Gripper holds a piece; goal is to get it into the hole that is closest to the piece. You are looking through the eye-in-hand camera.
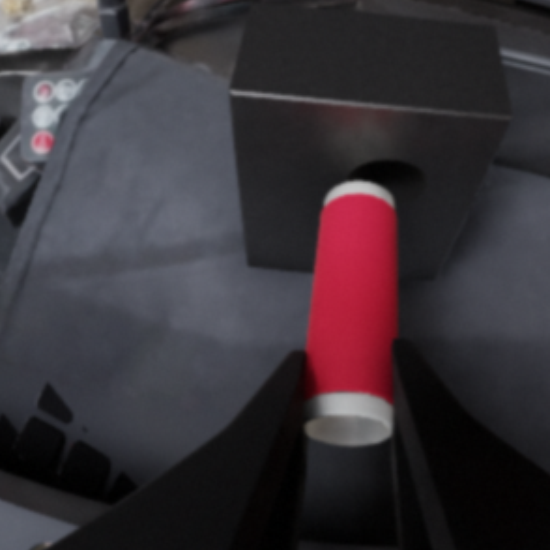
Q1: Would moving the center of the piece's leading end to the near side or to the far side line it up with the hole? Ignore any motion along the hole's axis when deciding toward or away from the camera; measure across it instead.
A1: far side

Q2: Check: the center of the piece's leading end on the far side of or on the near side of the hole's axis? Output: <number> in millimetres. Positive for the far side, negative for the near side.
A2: -5.5

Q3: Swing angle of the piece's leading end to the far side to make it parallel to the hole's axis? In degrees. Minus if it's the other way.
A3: -11
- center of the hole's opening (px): [387, 184]
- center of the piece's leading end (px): [359, 204]
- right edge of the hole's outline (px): [427, 184]
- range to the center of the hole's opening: 15.2 cm
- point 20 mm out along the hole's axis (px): [386, 252]
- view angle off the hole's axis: 56°
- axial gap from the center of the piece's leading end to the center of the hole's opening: 10.0 mm
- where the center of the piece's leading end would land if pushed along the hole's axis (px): [361, 171]
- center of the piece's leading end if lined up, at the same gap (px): [386, 217]
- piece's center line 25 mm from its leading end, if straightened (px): [355, 300]
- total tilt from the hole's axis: 11°
